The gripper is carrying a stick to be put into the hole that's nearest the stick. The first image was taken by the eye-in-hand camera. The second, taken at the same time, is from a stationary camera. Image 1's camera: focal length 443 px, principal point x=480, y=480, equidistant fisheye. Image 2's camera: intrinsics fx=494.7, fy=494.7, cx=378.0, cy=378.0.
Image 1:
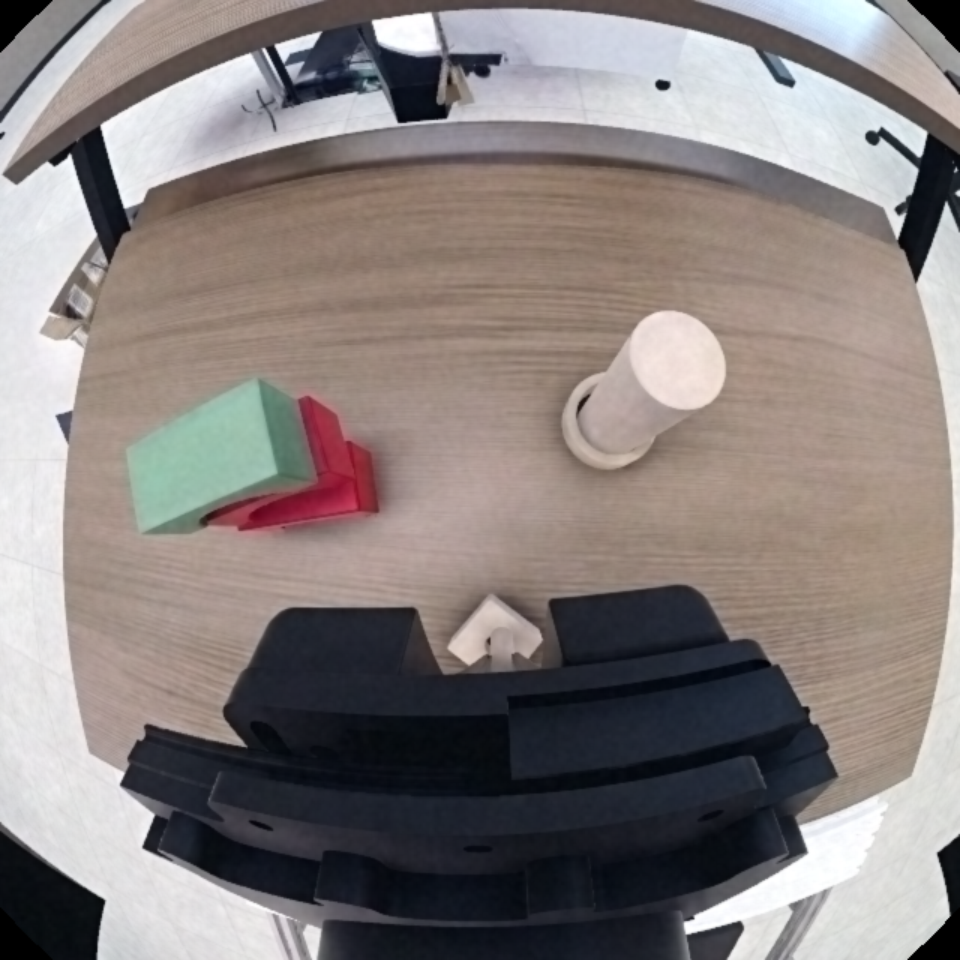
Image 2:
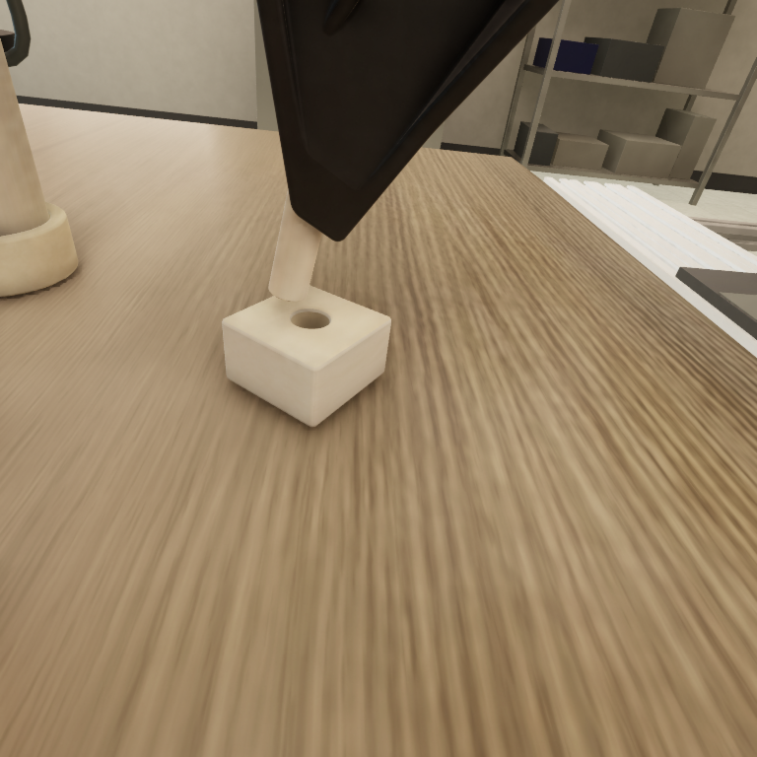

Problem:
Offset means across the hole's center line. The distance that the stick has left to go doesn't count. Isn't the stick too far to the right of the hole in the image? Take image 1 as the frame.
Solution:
Yes
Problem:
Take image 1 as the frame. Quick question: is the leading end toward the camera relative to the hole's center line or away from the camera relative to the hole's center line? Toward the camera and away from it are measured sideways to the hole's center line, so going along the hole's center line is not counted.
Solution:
toward
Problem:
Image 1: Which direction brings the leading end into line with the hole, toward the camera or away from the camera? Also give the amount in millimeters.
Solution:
6 mm away
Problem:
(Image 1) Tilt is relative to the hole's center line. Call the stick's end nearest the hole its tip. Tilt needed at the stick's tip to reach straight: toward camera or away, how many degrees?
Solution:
Away, 10.9°
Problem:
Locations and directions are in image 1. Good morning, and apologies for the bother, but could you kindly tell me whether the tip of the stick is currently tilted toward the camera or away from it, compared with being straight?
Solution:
Toward
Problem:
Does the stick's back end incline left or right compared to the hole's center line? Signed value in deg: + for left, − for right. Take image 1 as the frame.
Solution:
-1.4
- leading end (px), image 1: x=501, y=636
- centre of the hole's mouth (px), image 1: x=496, y=646
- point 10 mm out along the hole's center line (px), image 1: x=495, y=652
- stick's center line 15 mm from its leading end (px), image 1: x=502, y=653
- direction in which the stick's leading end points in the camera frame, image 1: [0.04, -0.09, 0.99]
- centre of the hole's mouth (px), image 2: x=310, y=317
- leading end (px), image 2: x=287, y=293
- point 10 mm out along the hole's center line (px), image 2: x=311, y=278
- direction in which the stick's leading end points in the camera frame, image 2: [-0.29, 0.80, 0.53]
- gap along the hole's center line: 5 mm
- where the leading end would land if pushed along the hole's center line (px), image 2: x=287, y=311
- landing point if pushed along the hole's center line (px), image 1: x=501, y=633
